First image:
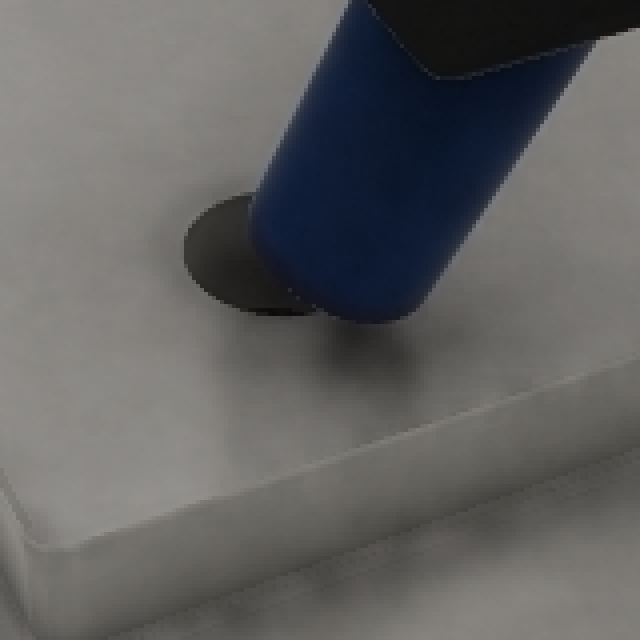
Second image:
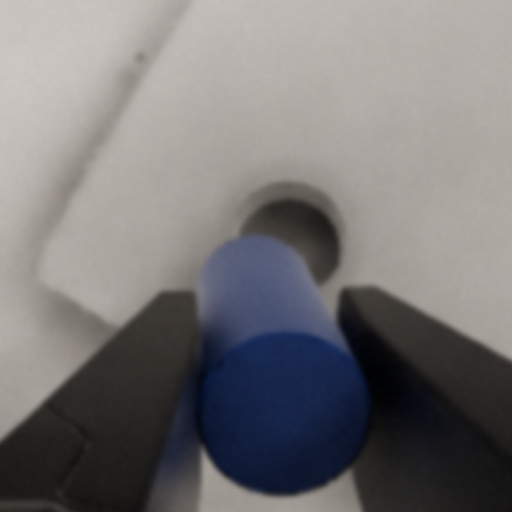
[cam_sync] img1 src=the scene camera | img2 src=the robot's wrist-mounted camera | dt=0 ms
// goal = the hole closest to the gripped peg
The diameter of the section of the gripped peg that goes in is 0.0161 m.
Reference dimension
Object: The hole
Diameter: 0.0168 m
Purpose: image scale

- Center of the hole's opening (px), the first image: (280, 250)
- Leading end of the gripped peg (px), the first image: (339, 249)
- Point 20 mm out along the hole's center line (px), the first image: (290, 44)
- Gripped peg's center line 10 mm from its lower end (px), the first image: (391, 160)
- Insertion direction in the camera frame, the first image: [-0.04, 0.62, 0.78]
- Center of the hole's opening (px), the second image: (288, 237)
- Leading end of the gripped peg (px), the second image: (254, 290)
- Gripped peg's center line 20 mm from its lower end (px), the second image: (264, 330)
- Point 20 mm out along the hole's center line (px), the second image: (288, 212)
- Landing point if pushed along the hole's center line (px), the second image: (256, 295)
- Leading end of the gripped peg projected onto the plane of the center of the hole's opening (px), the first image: (333, 319)
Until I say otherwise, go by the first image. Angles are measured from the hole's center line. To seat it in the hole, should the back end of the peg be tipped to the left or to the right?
left
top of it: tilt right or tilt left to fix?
left
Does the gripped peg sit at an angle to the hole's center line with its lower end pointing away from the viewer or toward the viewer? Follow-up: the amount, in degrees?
6° away
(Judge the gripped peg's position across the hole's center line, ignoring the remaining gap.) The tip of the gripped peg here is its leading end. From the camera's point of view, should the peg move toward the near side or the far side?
Toward the far side.
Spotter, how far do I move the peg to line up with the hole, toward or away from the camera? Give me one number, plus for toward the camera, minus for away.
-8 mm
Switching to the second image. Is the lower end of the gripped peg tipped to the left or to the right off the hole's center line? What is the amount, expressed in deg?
5° left
